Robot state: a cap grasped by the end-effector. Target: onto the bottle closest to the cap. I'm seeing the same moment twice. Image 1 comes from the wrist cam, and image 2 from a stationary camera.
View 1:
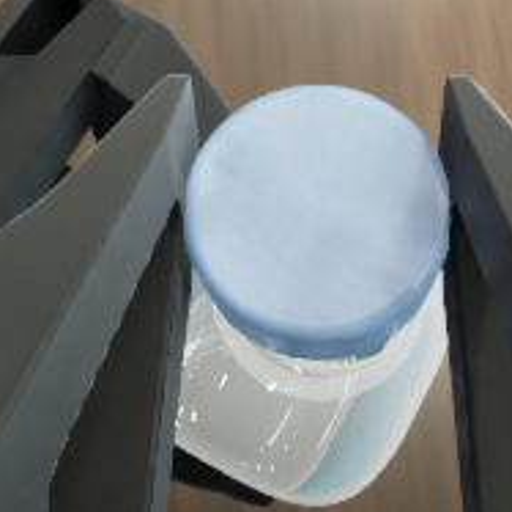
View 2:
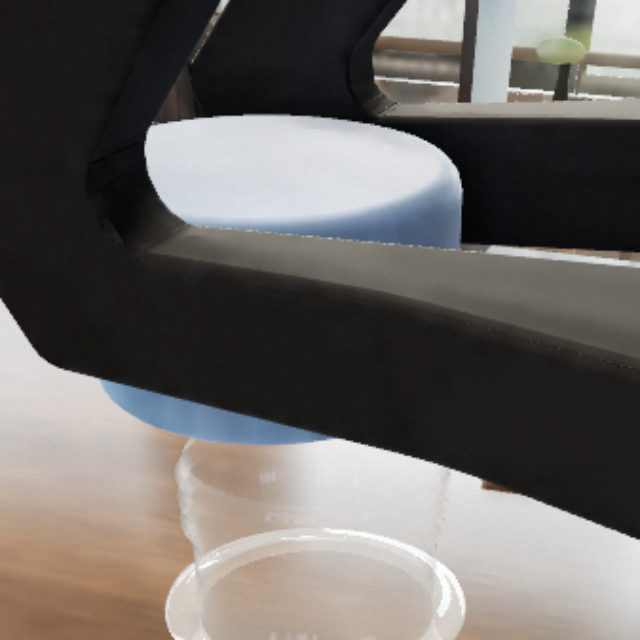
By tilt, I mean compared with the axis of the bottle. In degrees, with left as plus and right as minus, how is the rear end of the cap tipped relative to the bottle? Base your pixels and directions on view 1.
+9°
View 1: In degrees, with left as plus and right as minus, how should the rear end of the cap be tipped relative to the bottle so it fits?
-9°
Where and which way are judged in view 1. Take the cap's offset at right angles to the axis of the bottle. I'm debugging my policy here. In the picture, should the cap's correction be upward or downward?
Downward
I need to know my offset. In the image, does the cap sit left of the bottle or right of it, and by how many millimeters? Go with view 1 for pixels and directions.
Left of it, 4.1 mm
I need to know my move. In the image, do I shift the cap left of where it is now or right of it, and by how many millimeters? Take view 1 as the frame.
Right of it, 4.1 mm
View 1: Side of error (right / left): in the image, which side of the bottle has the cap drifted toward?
Left
